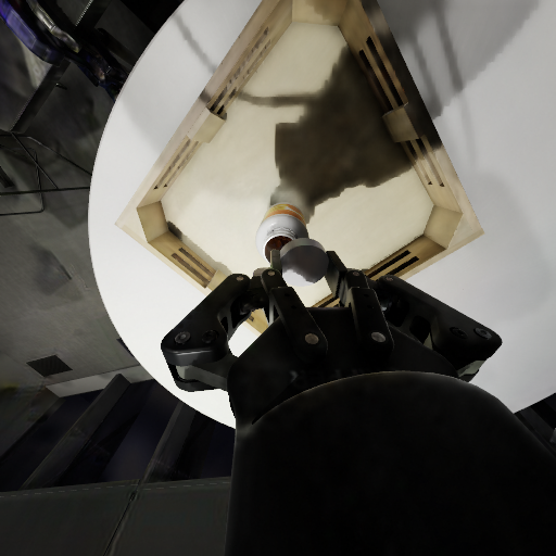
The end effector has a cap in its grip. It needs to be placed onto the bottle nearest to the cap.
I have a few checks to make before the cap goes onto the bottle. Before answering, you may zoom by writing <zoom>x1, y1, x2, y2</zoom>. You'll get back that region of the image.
<zoom>220, 170, 370, 320</zoom>
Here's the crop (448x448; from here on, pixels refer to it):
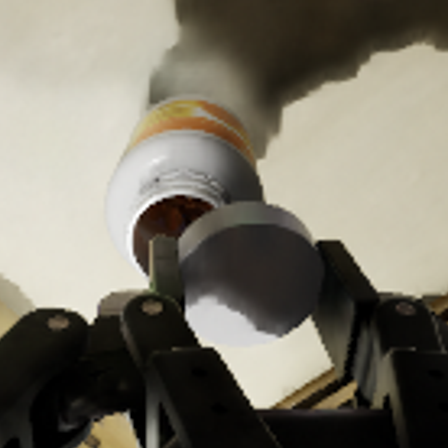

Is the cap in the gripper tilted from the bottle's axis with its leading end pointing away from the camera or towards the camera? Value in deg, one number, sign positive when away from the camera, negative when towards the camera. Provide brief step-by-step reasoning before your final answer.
Leading end at (243,267)
10 mm back along its center line: (248,287)
If it were straight, that would be at (245,283)
The difference has a component of 5.1 px away from the camera
At about 3.39 px/mm, that's 5.1 / 3.39 = 1.5 mm
Its rear end leans asin(1.5 / 10) = 9° that way, so its leading end points towards the camera
=> -9

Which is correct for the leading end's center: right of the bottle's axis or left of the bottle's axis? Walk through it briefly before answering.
Leading end at (243,267), bottle at (181,243)
Gap along the axis ≈ 22.7 mm
Pushed straight on, it lands at (239,236)
Its miss has a component of 58.3 px right
Scale that way ≈ 3.21 px/mm
Offset = 58.3 / 3.21 = 18.2 mm
=> Right

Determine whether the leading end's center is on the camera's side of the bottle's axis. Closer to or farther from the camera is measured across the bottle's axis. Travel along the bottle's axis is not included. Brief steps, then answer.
Leading end at (243,267), bottle at (181,243)
Gap along the axis ≈ 22.7 mm
Pushed straight on, it lands at (239,236)
Its miss has a component of 7.2 px towards the camera
Scale that way ≈ 2.99 px/mm
Offset = 7.2 / 2.99 = 2.4 mm
=> Yes
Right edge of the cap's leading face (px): (316,262)
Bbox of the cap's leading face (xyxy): [170, 200, 316, 324]
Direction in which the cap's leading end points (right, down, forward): [-0.04, -0.62, 0.78]
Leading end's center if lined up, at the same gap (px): (178,275)
